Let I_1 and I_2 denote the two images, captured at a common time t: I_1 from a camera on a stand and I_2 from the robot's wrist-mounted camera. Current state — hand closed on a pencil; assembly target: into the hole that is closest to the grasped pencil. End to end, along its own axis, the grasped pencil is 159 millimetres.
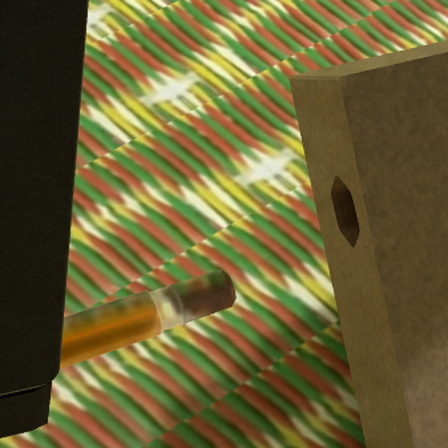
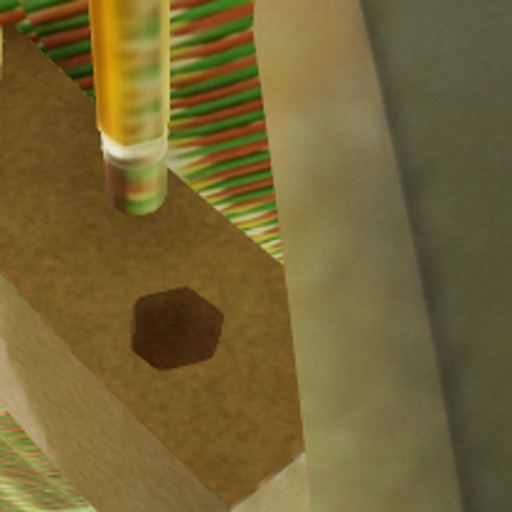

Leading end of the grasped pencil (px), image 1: (230, 286)
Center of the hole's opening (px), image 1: (345, 211)
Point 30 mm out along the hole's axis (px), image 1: (182, 253)
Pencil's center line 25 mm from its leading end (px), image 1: (91, 333)
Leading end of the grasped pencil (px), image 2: (137, 197)
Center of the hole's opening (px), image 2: (173, 328)
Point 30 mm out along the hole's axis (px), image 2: (190, 198)
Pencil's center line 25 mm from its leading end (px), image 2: (131, 50)
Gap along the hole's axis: 23 mm
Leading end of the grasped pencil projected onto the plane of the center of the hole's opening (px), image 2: (130, 296)
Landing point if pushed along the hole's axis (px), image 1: (355, 252)

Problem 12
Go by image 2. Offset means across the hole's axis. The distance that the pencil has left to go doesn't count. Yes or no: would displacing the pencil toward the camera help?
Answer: Yes

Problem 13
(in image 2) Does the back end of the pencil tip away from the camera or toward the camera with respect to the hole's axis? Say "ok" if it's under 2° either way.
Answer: ok

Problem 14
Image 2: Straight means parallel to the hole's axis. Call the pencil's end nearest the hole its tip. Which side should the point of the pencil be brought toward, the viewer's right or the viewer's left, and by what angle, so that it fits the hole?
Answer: The viewer's left, 3°

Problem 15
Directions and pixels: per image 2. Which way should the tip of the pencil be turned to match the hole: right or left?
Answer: Left

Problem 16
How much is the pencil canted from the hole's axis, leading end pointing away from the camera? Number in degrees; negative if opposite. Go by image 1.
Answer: 1
